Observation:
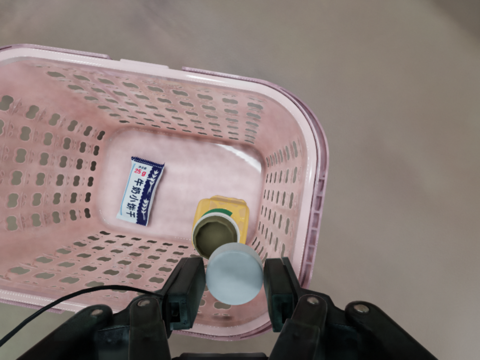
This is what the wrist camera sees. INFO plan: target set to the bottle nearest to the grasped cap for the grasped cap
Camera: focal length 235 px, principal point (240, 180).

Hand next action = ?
Tilt the grasped cap's back end 8° toward the camera, pivoting on its leading end. Shift the grasped cap 21.2 mm left and 8.5 mm toward the camera. Then push it straight on.
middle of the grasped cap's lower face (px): (235, 269)
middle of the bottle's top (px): (213, 240)
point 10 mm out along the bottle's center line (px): (212, 243)
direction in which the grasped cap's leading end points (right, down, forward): [0.02, -0.12, 0.99]
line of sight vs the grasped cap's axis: 28°
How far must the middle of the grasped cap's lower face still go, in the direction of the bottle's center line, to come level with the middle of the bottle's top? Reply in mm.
Can't tell exactly when looking along the axis: probably 18 to 39 mm. A side view would settle it.
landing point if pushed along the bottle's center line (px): (236, 257)
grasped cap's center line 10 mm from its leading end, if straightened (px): (234, 274)
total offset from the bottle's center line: 22.8 mm
